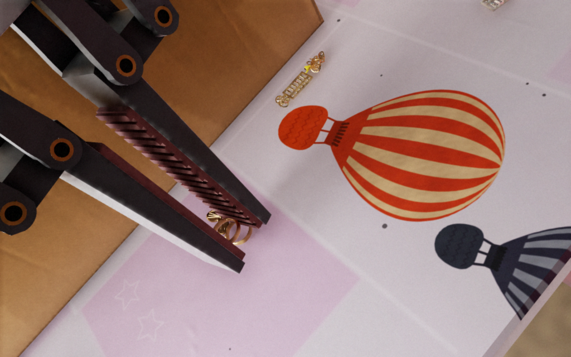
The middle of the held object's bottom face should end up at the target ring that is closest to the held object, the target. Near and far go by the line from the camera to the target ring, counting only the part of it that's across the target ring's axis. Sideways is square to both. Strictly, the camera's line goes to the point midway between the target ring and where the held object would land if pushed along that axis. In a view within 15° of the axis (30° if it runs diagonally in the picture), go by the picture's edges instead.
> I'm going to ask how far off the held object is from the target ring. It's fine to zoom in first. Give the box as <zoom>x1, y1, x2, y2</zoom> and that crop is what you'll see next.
<zoom>190, 180, 290, 280</zoom>
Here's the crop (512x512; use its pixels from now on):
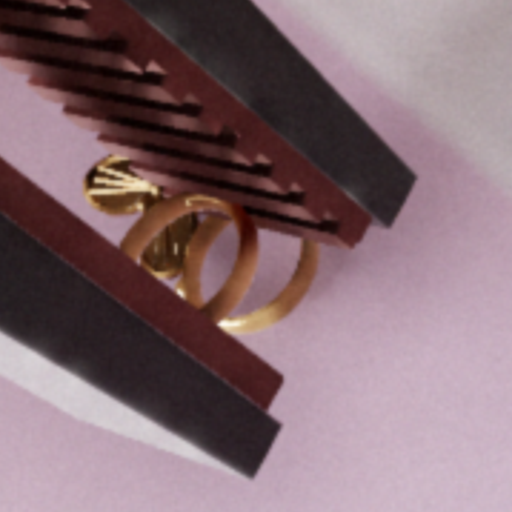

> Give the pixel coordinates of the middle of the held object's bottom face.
(192, 267)

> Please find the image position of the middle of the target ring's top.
(239, 259)

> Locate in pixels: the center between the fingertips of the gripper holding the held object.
(215, 276)

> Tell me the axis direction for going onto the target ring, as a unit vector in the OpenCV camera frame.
[0.42, 0.48, 0.77]

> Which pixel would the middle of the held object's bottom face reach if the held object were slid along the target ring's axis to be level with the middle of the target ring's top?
(262, 321)

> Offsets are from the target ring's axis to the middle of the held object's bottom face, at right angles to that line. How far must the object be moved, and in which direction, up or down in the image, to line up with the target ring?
2.8 mm up

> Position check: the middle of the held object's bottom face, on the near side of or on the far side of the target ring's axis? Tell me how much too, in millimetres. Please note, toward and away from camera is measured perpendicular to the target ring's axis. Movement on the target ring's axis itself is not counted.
6.0 mm to the near side

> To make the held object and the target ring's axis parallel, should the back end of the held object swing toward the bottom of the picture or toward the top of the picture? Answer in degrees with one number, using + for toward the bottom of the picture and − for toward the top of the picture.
3

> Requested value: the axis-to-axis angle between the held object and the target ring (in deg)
4
